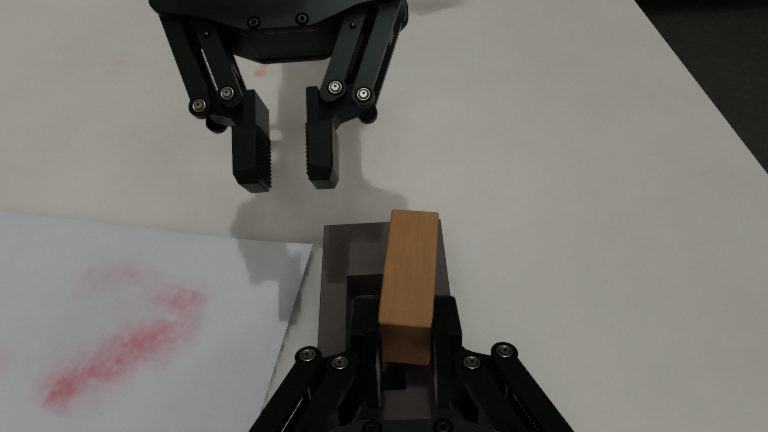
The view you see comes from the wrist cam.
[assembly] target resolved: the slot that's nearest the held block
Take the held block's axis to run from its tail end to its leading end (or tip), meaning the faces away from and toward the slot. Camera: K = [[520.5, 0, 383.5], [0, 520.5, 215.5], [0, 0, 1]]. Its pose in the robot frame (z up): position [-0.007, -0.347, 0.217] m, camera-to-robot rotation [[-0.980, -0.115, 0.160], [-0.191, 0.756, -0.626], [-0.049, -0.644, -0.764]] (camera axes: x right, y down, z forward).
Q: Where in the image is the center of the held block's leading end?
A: (409, 305)
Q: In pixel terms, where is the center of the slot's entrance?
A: (374, 328)
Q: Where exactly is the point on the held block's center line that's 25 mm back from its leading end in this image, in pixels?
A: (410, 270)
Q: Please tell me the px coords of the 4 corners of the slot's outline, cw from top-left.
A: (346, 275), (399, 272), (406, 389), (344, 392)
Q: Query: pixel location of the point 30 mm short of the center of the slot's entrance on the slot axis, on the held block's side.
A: (368, 286)
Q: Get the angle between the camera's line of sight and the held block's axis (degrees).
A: 28 deg
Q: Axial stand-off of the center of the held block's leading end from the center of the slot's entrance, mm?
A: 13 mm
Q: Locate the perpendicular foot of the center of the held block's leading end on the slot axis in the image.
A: (371, 310)
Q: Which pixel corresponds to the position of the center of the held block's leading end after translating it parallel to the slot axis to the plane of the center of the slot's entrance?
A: (409, 323)
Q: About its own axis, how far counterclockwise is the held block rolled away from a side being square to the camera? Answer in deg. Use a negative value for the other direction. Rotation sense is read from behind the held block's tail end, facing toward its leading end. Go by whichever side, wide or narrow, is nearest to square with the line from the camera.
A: -3
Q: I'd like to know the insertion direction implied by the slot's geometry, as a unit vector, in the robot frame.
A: [0.00, 0.00, -1.00]
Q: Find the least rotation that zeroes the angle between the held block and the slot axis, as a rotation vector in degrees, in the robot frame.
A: [2, 2, 0]
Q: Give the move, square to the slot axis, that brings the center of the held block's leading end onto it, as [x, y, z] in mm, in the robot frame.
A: [13.4, 4.3, 0.0]
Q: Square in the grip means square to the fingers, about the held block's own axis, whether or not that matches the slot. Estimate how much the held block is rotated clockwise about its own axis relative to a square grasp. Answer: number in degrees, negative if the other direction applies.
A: 6
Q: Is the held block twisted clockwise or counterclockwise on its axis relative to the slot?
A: Clockwise
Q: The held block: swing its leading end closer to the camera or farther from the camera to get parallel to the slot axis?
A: Closer
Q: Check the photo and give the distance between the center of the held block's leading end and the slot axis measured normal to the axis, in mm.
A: 14 mm
